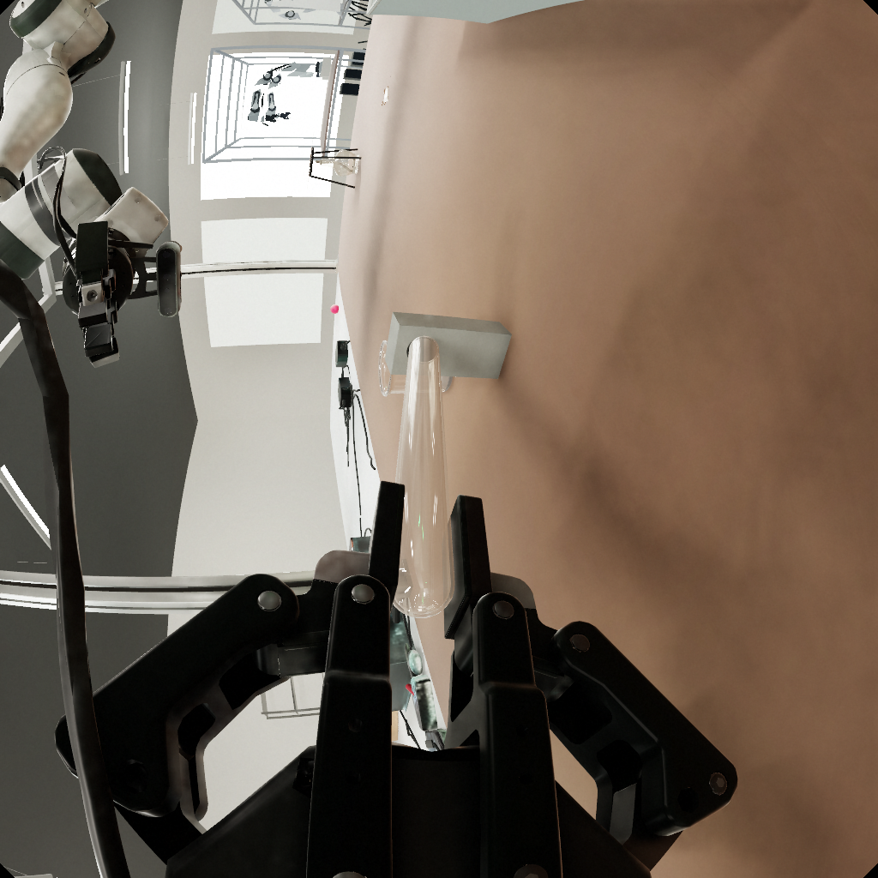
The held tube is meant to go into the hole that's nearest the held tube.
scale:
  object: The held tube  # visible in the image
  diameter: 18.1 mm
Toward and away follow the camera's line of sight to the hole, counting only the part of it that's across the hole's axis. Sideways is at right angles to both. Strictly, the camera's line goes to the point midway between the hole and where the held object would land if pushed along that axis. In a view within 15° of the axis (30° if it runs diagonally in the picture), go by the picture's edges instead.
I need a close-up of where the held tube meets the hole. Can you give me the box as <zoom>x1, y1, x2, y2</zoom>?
<zoom>370, 300, 500, 430</zoom>
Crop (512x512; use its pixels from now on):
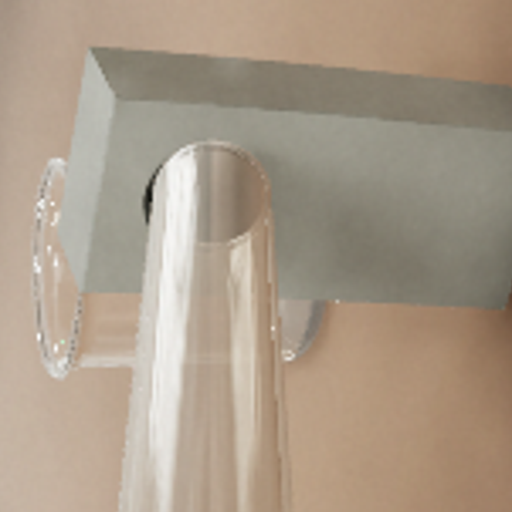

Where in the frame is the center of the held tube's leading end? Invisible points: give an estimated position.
[212, 195]

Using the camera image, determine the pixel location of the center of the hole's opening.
[204, 198]

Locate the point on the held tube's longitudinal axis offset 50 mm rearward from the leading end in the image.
[209, 333]

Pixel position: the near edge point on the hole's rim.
[177, 152]

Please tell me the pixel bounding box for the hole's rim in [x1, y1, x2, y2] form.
[143, 143, 263, 252]

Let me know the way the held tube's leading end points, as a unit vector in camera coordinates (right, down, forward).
[-0.02, -0.54, 0.84]

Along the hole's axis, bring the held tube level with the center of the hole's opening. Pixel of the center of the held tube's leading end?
[207, 187]

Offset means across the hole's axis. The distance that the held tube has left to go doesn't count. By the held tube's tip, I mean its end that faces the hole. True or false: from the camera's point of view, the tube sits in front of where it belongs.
True

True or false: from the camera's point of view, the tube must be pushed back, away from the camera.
True

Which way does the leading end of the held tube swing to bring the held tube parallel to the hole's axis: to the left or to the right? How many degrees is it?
Left, 10 deg

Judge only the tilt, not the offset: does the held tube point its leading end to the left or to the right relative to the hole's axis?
Right

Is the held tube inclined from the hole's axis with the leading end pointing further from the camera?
Yes

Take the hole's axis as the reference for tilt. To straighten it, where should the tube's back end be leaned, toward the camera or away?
It should be leaned away from the camera.
